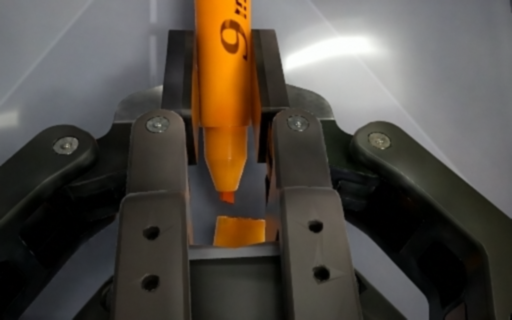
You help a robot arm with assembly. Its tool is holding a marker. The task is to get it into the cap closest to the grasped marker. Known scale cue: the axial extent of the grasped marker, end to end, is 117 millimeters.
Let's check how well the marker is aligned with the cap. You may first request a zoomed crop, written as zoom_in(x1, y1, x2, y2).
zoom_in(140, 120, 280, 260)
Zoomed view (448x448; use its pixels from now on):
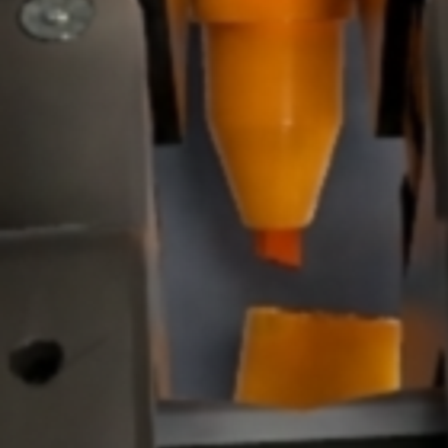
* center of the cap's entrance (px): [324, 314]
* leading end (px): [282, 270]
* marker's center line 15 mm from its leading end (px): [279, 128]
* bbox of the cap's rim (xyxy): [259, 308, 390, 320]
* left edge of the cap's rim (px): [258, 308]
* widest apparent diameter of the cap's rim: 131 px
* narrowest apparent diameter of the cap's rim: 4 px
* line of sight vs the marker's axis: 77°
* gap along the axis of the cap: 4.2 mm
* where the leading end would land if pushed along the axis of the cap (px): [278, 310]

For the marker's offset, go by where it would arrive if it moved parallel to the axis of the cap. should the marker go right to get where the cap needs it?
yes

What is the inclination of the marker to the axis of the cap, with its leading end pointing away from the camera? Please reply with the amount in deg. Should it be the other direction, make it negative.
13

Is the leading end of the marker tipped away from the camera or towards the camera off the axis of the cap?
away
